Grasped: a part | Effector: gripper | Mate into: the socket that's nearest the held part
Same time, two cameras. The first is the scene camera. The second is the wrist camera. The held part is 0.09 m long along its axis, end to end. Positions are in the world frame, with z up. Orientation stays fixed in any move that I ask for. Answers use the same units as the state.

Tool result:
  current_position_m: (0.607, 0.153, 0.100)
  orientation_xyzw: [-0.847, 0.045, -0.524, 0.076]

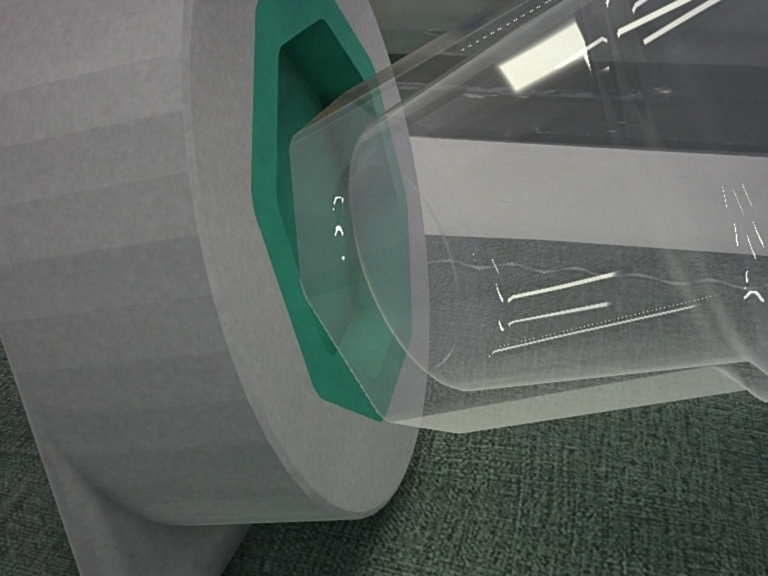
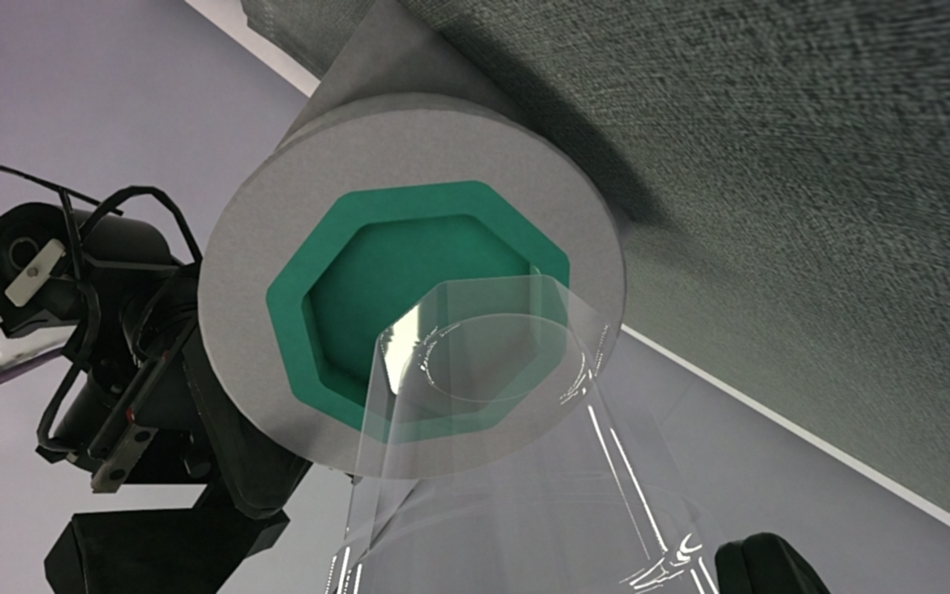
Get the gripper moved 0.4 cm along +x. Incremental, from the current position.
(0.004, 0.000, 0.000)
